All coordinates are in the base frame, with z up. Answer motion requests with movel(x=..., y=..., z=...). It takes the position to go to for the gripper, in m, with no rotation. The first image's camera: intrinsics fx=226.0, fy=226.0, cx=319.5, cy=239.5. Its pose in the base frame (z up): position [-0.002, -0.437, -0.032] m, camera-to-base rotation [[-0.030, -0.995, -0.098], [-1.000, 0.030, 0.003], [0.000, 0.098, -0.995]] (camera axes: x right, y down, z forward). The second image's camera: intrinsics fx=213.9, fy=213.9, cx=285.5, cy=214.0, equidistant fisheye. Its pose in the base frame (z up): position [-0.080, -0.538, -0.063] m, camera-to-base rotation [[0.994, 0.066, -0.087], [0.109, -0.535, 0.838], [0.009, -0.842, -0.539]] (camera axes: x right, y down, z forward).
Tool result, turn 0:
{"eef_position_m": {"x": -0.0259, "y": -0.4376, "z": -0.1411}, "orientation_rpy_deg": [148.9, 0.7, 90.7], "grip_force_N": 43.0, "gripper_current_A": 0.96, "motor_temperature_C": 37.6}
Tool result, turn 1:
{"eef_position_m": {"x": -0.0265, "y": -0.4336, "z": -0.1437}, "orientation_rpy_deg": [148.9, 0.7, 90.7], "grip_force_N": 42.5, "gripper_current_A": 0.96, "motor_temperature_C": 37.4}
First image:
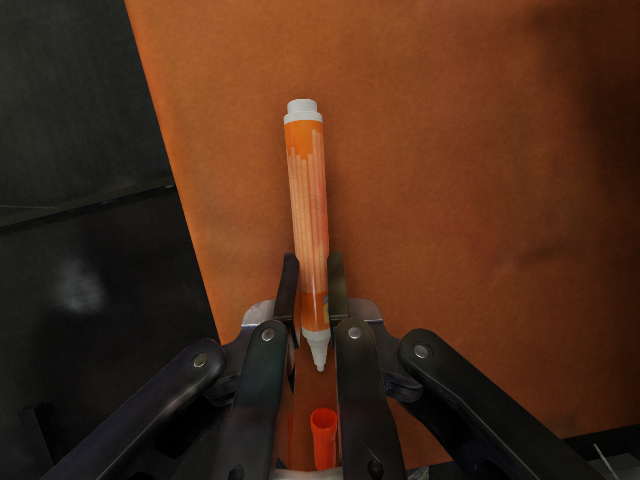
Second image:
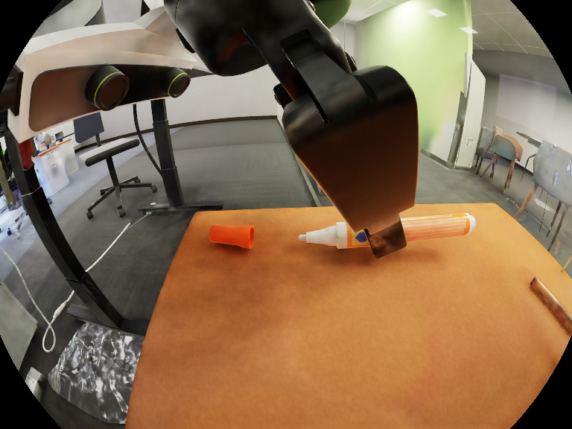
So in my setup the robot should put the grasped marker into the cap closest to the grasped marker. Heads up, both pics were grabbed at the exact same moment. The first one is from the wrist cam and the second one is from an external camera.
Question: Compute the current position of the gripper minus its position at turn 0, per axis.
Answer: {"x": -0.0006, "y": 0.0040, "z": -0.0026}
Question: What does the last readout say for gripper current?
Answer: 0.96 A
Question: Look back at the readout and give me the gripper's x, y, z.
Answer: {"x": -0.0265, "y": -0.4336, "z": -0.1437}
